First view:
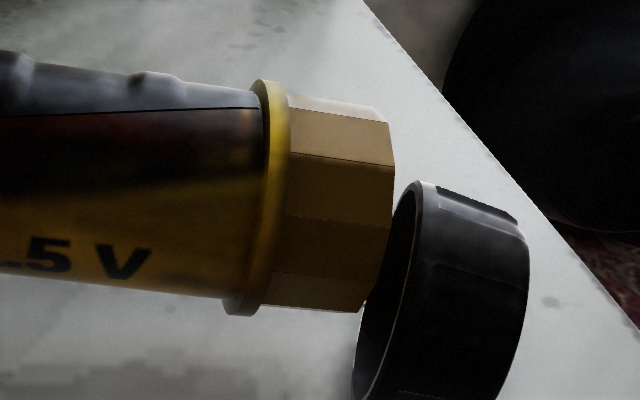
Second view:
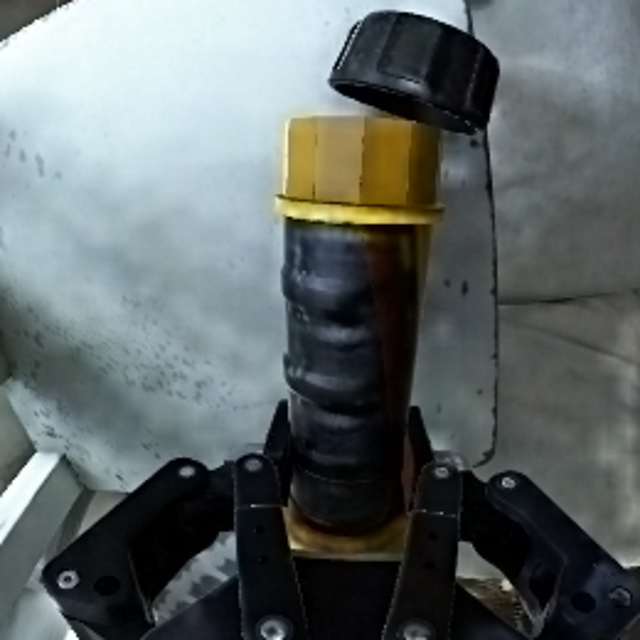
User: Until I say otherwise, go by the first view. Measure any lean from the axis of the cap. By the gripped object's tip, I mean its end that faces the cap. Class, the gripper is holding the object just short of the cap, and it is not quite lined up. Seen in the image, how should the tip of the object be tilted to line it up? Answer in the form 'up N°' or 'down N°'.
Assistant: down 8°
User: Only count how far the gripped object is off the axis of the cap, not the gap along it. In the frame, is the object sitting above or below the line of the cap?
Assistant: Above
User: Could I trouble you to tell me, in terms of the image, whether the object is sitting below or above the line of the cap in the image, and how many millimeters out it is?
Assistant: Above, 16 mm
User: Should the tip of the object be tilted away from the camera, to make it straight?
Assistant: No
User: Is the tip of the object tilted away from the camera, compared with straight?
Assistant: Yes
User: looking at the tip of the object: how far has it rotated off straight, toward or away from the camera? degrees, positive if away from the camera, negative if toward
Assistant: +12°
